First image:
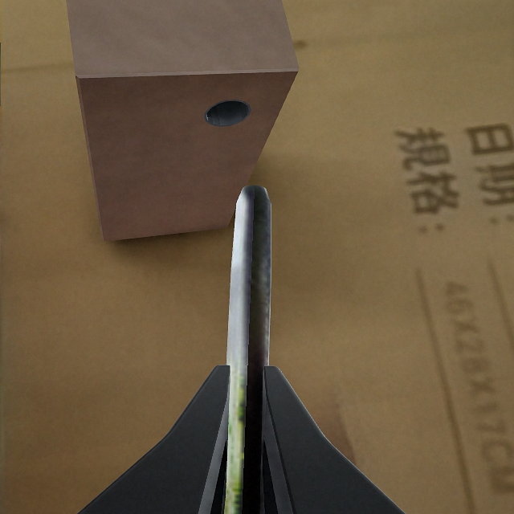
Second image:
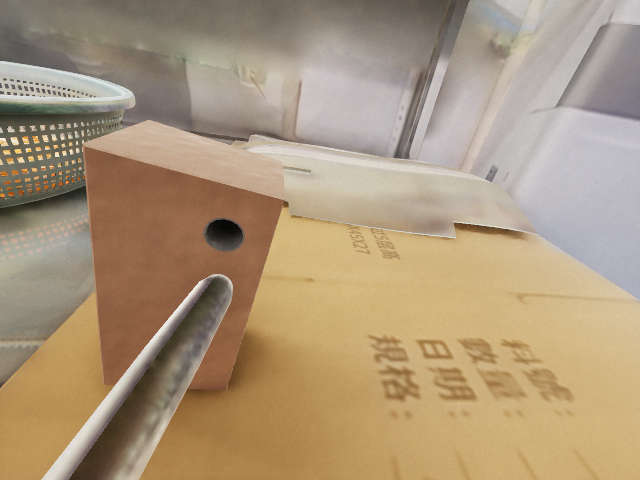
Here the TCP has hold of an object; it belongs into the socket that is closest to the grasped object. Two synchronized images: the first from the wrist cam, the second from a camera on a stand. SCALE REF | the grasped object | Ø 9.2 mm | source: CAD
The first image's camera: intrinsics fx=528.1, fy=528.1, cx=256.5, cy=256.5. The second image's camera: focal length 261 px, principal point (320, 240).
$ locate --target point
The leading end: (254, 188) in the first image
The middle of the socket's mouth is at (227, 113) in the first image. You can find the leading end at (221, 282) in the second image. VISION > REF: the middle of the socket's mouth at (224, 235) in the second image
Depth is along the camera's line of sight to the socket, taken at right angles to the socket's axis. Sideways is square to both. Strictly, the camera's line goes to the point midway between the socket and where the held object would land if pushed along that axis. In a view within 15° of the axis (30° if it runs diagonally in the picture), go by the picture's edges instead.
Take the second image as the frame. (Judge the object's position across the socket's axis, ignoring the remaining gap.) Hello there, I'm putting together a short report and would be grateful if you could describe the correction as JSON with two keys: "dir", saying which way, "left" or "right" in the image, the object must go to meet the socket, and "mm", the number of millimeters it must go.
{"dir": "left", "mm": 3}
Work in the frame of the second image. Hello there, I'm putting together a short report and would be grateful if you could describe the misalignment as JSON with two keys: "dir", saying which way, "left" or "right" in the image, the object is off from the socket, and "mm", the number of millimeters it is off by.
{"dir": "right", "mm": 3}
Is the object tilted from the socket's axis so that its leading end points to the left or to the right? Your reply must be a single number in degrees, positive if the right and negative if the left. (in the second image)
13
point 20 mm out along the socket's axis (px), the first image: (242, 185)
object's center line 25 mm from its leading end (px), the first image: (250, 289)
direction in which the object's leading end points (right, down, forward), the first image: [0.03, -0.96, 0.29]
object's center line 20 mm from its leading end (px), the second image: (172, 357)
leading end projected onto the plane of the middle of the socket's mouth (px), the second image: (233, 236)
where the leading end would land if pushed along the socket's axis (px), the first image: (238, 112)
